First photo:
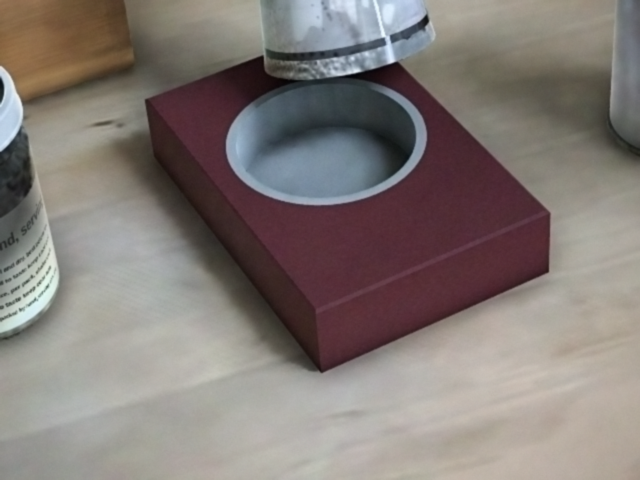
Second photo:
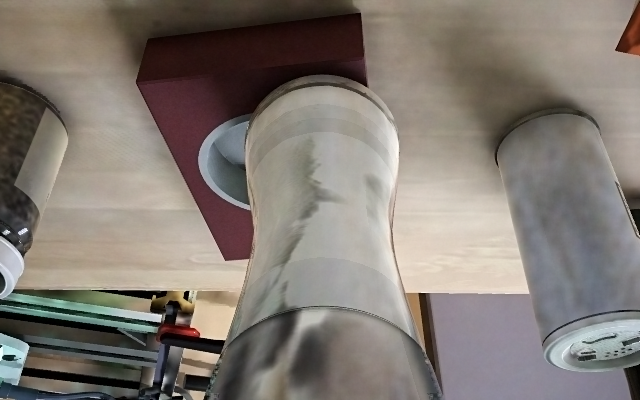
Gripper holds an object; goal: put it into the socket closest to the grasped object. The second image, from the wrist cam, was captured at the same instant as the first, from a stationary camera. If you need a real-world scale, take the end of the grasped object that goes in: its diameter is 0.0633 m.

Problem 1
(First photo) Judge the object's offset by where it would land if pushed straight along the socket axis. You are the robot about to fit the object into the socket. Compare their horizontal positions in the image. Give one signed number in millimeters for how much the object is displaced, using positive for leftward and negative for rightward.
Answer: -10.9 mm

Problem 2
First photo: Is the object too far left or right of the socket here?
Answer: right

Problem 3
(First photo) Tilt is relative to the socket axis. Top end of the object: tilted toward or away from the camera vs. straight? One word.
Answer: away

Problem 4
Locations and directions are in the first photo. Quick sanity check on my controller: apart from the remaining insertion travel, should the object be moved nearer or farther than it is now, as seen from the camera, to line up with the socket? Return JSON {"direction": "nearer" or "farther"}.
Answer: {"direction": "nearer"}

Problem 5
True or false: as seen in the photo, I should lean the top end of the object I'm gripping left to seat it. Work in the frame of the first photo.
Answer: False

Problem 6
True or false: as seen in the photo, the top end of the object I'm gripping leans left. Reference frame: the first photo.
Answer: True
